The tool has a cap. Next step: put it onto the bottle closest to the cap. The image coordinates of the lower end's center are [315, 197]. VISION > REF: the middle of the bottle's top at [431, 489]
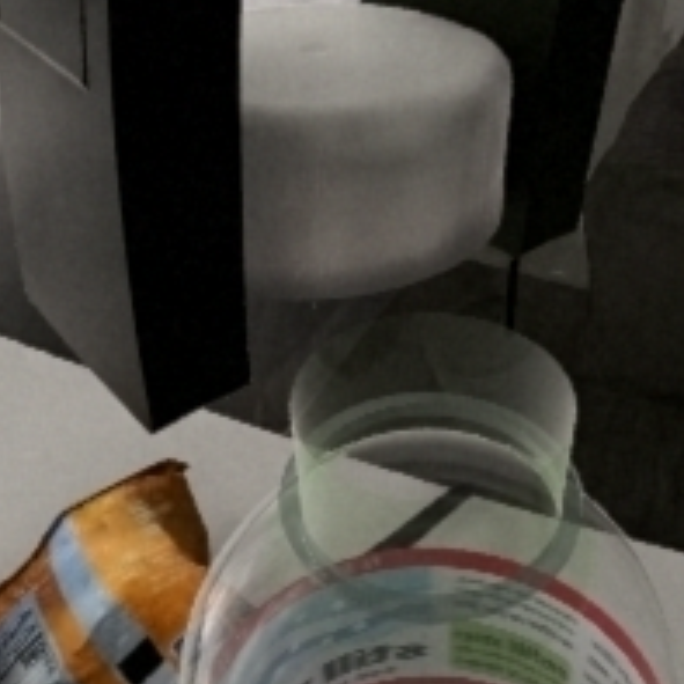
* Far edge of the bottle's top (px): [421, 389]
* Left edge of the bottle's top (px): [277, 494]
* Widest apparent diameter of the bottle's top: 306 px
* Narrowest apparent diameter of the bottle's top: 223 px
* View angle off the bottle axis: 44 degrees
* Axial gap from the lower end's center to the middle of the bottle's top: 28.6 mm
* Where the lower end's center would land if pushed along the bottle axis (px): [333, 481]
